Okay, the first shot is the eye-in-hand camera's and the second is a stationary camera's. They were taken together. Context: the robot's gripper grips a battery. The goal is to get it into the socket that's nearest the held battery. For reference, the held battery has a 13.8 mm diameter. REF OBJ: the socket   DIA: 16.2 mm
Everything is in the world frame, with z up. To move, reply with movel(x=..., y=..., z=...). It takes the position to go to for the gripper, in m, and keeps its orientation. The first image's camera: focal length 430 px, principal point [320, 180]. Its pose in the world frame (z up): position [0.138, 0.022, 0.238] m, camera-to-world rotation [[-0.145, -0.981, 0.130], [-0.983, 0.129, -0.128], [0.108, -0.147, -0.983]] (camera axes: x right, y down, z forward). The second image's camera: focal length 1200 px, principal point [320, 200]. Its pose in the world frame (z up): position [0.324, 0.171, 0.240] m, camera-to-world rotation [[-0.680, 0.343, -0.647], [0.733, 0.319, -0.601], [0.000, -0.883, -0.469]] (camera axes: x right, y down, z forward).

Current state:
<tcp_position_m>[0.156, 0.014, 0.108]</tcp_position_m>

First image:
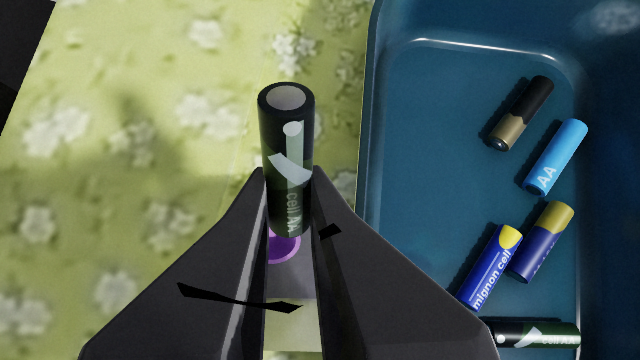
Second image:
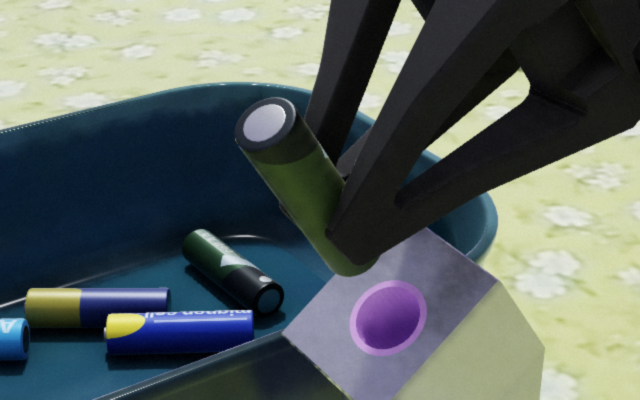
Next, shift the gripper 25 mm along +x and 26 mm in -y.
movel(x=0.181, y=-0.012, z=0.108)
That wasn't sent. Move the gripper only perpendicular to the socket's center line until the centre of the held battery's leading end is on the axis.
movel(x=0.161, y=0.020, z=0.104)
